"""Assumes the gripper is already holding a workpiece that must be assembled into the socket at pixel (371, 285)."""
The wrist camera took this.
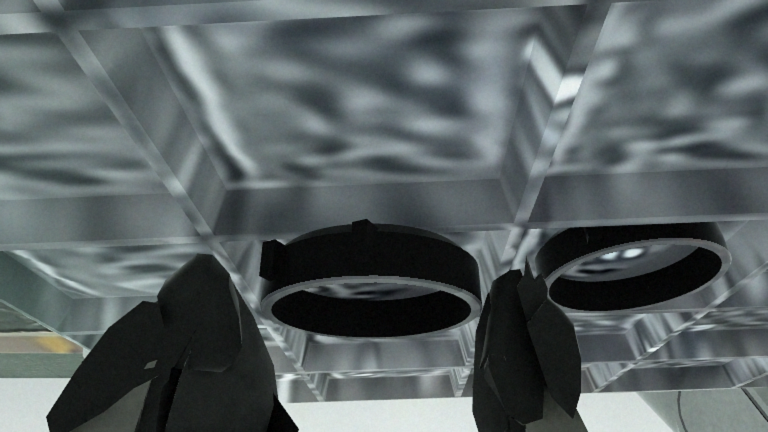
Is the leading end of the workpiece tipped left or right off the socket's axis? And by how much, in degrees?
1° right

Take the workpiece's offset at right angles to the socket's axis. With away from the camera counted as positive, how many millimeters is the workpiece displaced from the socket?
-24.3 mm

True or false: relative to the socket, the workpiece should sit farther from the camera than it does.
True

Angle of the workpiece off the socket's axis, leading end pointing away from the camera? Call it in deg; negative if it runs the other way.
-5
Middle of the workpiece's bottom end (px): x=371, y=262
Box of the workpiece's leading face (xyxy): [273, 219, 470, 292]
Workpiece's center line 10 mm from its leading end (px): x=371, y=305
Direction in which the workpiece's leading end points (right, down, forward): [0.00, -0.90, 0.44]
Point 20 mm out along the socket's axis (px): x=372, y=358
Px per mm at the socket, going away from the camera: 1.5
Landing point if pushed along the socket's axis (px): x=371, y=242
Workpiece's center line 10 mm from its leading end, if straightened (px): x=372, y=304
